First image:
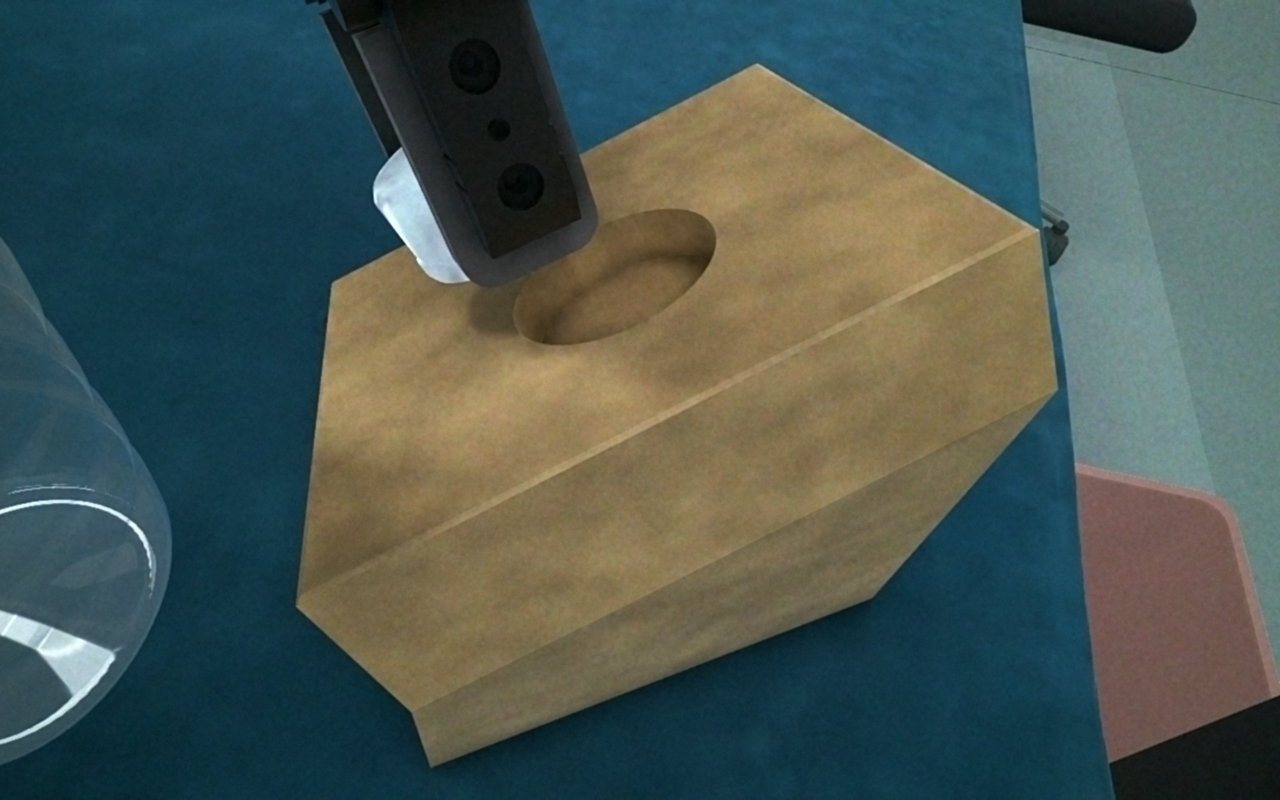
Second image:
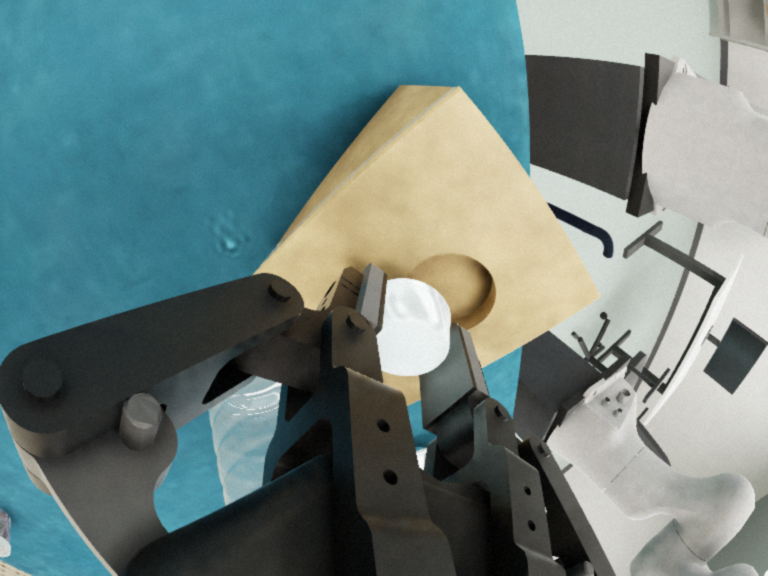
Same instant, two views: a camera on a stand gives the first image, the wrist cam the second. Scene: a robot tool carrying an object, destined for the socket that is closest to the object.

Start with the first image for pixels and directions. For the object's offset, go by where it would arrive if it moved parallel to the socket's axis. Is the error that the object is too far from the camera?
Yes
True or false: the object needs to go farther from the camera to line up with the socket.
False
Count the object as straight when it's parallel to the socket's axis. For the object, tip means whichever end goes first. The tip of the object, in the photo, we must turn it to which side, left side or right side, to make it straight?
left
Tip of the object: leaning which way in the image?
Right
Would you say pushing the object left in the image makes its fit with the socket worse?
Yes
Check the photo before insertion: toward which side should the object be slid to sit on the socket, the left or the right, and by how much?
The right, 11.8 mm
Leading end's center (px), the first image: (505, 221)
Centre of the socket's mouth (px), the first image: (611, 272)
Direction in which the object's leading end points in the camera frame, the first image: [0.46, 0.67, 0.59]
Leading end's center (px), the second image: (406, 314)
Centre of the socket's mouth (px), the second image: (448, 296)
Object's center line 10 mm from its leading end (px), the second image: (402, 333)
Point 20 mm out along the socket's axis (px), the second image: (451, 328)
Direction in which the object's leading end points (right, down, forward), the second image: [0.18, -0.57, 0.80]
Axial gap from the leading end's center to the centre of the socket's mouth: 1.25 cm
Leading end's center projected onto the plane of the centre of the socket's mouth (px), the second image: (408, 295)
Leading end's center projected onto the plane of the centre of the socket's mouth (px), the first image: (538, 279)
